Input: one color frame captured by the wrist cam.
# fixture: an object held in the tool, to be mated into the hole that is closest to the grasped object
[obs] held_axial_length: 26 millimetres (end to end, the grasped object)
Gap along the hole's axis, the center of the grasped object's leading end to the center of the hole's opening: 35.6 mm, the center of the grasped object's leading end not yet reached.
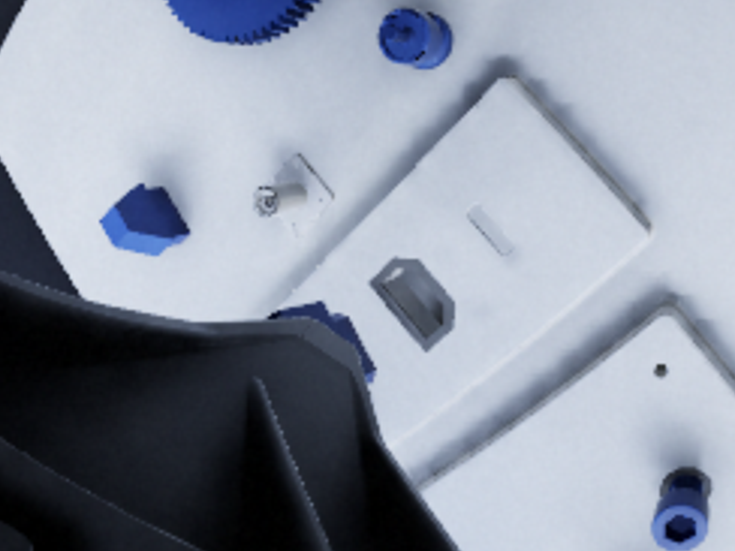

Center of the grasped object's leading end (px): [348, 351]
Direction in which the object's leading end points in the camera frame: [0.47, 0.06, 0.88]
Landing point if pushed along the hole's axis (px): [416, 308]
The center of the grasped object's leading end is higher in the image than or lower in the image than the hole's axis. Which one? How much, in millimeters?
Lower, 2.3 mm
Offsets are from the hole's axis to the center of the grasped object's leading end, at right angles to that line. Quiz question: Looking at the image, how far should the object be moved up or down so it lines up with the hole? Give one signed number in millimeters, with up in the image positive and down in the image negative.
+2.3 mm
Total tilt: 7.7°
